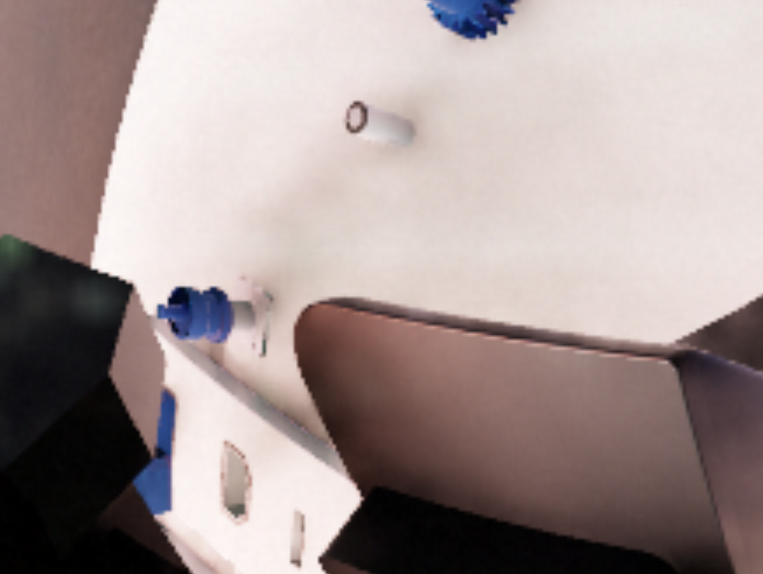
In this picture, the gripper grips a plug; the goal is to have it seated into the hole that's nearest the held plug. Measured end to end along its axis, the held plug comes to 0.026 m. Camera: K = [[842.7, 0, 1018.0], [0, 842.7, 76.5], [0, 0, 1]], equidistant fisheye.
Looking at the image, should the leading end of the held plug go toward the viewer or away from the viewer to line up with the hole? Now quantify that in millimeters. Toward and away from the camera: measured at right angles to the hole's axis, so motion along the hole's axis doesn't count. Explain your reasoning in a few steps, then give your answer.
Leading end at (165, 480), hole at (235, 486)
Gap along the axis ≈ 21.2 mm
Pushed straight in, it lands at (222, 473)
Its miss has a component of 9.5 px away from the viewer
Scale that way ≈ 1.88 px/mm
Offset = 9.5 / 1.88 = 5.1 mm
Final answer: 5.1 mm toward

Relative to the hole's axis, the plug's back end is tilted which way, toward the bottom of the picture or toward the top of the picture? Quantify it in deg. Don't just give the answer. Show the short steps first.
Leading end at (165, 480)
10 mm back along its center line: (136, 487)
If it were straight, that would be at (136, 484)
The difference has a component of 3.4 px toward the bottom of the picture
At about 4.17 px/mm, that's 3.4 / 4.17 = 0.8 mm
Its back end leans asin(0.8 / 10) = 5° that way, so its leading end points toward the top of the picture
Final answer: 5° down
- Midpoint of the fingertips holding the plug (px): (117, 481)
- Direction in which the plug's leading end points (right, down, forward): [-0.01, 0.17, 0.99]
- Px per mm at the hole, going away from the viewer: 1.9
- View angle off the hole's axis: 54°
